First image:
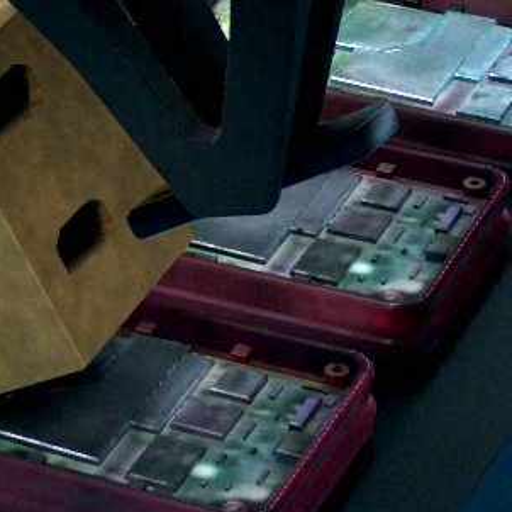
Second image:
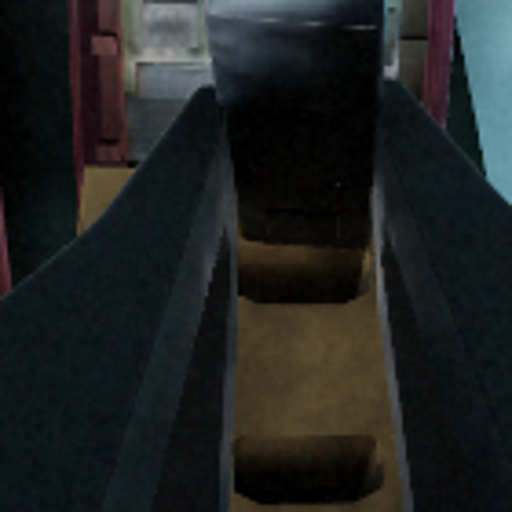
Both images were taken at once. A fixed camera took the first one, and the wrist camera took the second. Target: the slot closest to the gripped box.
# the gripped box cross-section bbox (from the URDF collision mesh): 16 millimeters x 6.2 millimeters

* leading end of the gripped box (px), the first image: (146, 214)
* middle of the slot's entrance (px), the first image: (85, 236)
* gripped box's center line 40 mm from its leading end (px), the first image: (349, 138)
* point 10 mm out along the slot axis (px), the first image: (132, 221)
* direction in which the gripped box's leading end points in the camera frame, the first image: [-0.80, 0.29, 0.52]
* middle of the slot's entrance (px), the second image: (300, 274)
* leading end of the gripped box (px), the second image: (306, 231)
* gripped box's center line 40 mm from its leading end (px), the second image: (296, 36)
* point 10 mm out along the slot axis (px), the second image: (304, 240)
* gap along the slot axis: 13.2 mm
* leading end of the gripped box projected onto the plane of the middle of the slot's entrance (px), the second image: (301, 276)
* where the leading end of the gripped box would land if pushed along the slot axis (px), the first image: (84, 234)
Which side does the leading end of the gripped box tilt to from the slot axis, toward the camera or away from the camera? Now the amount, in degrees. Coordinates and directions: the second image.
away, 1 deg
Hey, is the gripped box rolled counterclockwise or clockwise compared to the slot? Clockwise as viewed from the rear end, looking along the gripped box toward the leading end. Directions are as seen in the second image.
clockwise
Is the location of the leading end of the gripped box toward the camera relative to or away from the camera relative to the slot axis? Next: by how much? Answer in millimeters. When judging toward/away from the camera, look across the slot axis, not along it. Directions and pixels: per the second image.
toward, 0.4 mm
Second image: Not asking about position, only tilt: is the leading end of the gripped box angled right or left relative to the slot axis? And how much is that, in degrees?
right, 4 deg
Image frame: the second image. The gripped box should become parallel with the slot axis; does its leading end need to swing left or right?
left
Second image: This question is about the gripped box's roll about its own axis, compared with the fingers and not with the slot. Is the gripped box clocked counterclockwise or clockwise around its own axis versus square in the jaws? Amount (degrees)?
clockwise, 7 deg
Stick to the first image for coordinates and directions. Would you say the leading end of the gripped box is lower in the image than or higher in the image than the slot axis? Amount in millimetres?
higher, 0.3 mm
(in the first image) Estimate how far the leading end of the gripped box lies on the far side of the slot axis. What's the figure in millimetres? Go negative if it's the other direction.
-0.2
